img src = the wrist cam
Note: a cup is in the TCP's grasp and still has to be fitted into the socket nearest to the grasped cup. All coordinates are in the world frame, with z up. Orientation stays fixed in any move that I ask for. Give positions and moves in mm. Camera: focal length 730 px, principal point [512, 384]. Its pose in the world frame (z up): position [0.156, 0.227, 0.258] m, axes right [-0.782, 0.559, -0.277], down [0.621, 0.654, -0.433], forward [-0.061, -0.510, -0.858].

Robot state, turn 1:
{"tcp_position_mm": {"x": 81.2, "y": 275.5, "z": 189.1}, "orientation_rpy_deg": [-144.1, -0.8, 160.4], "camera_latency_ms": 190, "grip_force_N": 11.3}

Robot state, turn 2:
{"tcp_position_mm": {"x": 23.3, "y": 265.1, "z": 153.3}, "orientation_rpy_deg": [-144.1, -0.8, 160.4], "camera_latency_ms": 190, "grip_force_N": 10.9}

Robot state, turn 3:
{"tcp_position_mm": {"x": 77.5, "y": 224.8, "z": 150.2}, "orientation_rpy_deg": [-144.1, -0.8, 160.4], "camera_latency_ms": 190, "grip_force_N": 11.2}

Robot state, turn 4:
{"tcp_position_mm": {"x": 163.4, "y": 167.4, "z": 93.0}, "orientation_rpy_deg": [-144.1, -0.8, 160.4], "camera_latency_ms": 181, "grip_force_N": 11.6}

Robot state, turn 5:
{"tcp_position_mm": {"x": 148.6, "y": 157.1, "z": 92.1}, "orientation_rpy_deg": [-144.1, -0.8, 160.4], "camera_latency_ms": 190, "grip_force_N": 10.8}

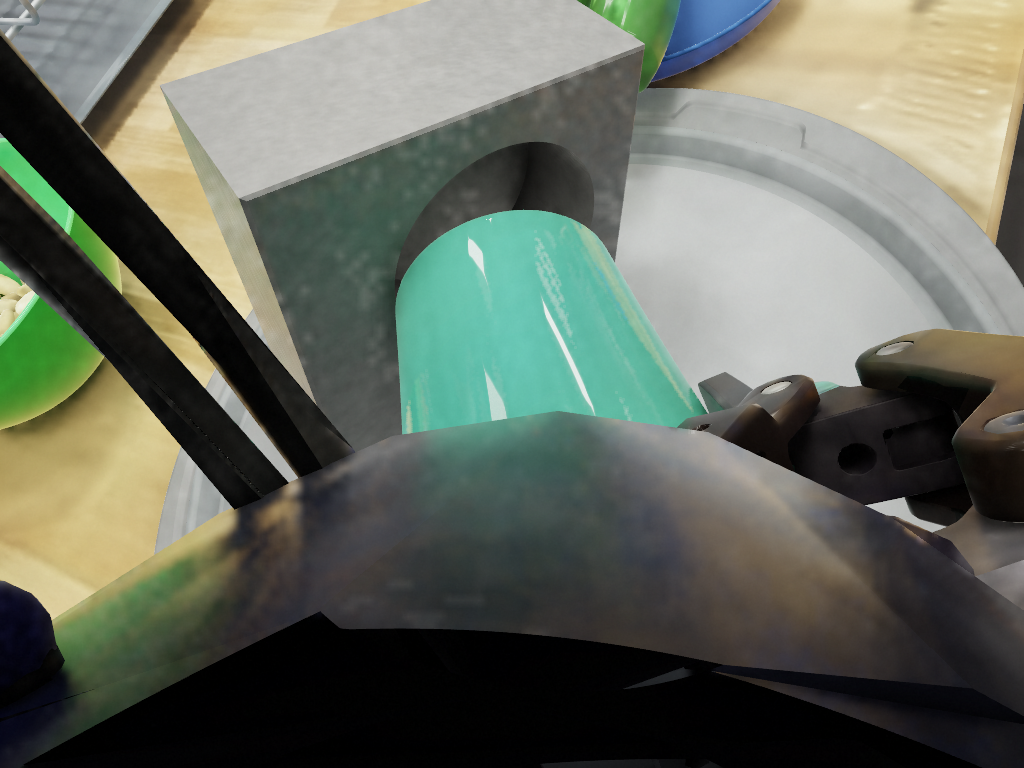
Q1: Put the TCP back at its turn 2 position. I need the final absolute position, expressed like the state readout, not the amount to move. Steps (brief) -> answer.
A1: Now at {"x": 148.6, "y": 157.1, "z": 92.1}
Move by {"x": -125.3, "y": 108.0, "z": 61.2}
x: 148.6 - 125.3 = 23.3
y: 157.1 + 108.0 = 265.1
z: 92.1 + 61.2 = 153.3
=> {"x": 23.3, "y": 265.1, "z": 153.3}
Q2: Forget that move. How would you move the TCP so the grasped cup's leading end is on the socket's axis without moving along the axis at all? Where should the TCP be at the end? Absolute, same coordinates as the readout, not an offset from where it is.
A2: {"x": 142.5, "y": 157.1, "z": 90.9}
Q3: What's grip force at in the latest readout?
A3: 10.8 N
